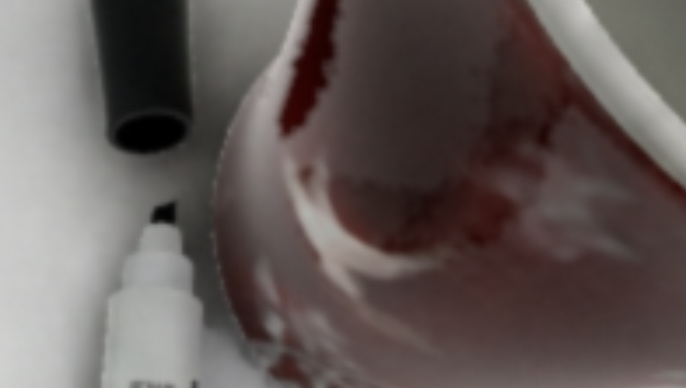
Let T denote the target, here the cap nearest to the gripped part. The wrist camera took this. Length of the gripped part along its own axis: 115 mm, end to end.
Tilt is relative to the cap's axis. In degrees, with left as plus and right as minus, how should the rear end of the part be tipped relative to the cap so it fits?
-8°

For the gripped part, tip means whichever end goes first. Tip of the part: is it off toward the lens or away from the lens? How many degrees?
Away from the lens, 6°

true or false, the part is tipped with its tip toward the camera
false

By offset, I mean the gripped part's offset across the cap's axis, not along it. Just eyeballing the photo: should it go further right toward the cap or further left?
It should go further left.

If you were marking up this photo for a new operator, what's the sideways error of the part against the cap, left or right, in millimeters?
Right, 2.0 mm

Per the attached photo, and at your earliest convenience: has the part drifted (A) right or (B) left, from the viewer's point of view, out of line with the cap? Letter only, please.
A
